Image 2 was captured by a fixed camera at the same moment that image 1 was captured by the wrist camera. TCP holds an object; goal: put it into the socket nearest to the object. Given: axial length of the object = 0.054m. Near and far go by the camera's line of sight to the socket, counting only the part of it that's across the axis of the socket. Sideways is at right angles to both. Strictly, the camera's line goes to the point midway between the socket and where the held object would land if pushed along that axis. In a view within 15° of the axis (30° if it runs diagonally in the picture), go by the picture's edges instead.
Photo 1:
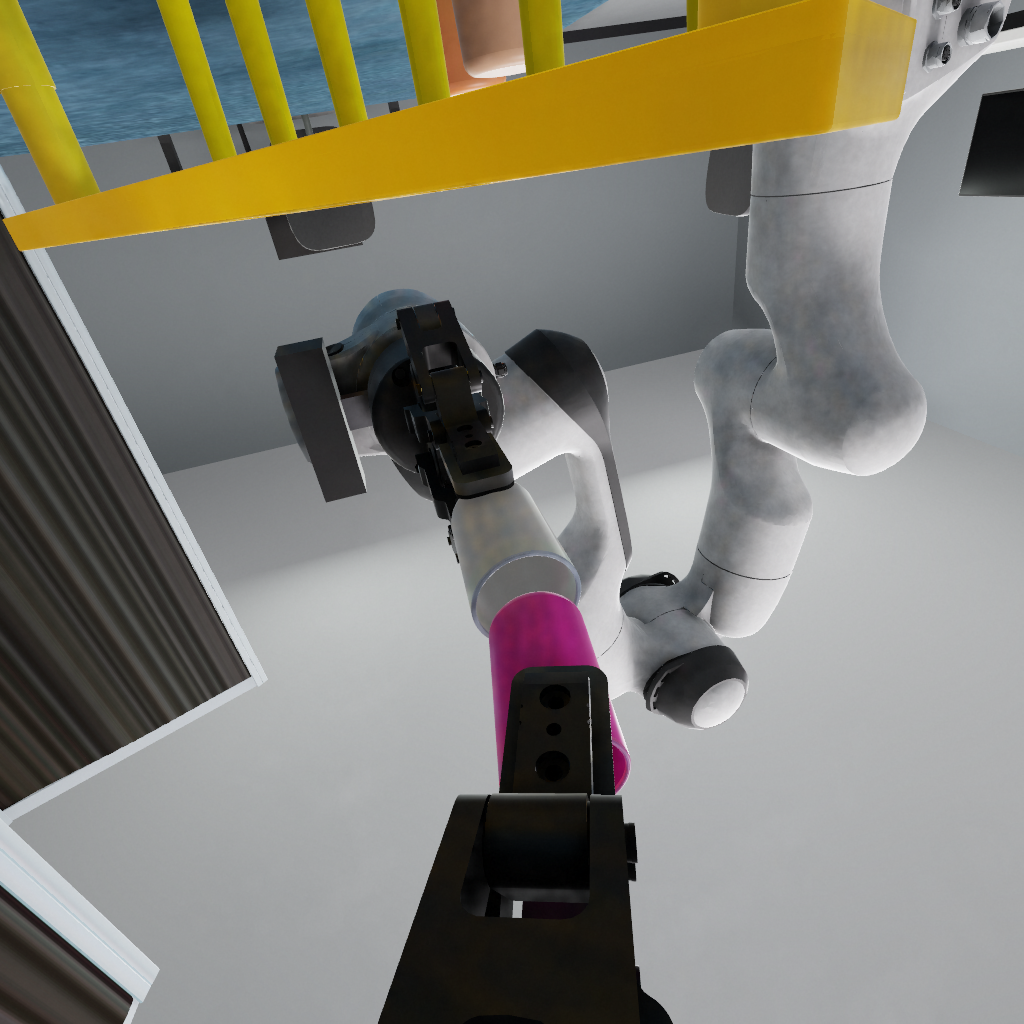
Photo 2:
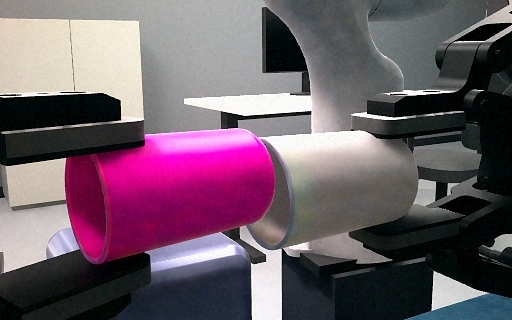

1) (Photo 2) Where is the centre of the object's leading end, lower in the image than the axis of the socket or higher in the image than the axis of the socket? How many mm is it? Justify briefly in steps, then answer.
Leading end at (251, 174), socket at (261, 194)
Gap along the axis ≈ 3.2 mm
Pushed straight in, it lands at (260, 173)
Its miss has a component of 20.6 px toward the top of the picture
Scale that way ≈ 3.17 px/mm
Offset = 20.6 / 3.17 = 6.5 mm
Answer: 6.5 mm higher
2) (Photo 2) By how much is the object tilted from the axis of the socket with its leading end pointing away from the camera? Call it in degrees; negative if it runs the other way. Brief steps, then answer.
If it were straight, the object would be seen about 62° from end-on
It's seen about 56° from end-on
Its tail end leans 62 - 56 = 6° nearer to the camera, so its leading end points further from the camera
Answer: 6
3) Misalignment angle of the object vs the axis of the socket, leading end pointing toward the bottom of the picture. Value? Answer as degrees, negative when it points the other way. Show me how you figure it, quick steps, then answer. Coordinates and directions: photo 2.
Leading end at (251, 174)
50 mm back along its center line: (95, 200)
If it were straight, that would be at (89, 197)
The difference has a component of 4.0 px toward the bottom of the picture
At about 3.78 px/mm, that's 4.0 / 3.78 = 1.1 mm
Its tail end leans asin(1.1 / 50) = 1° that way, so its leading end points toward the top of the picture
Answer: -1
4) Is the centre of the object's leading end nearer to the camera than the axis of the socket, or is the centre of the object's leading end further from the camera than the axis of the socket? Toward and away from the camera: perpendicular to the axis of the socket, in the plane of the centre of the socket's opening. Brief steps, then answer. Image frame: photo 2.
Photo 2: leading end at (251, 174), socket at (261, 194)
Photo 1: leading end at (534, 622), socket at (527, 600)
Let g be the gap along the axis, d the offset away from photo 2's camera, and s the offset downward in photo 2
s ≈ -6.5 mm
In photo 2 it looks 2.1 mm out along the axis: 0.88 g + 0.48 d + 0.01 s = 2.1
In photo 1 it looks -1.1 mm across the axis (right is positive): 1.0 d - 0.06 s = -1.1
Solving: g = 3.3 mm, d = -1.5 mm
Answer: nearer
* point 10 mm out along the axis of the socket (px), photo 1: (537, 621)
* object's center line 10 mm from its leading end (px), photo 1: (540, 645)
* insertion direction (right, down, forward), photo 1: [-0.26, -0.47, 0.84]
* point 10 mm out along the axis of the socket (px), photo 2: (233, 198)
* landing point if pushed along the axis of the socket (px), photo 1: (531, 616)
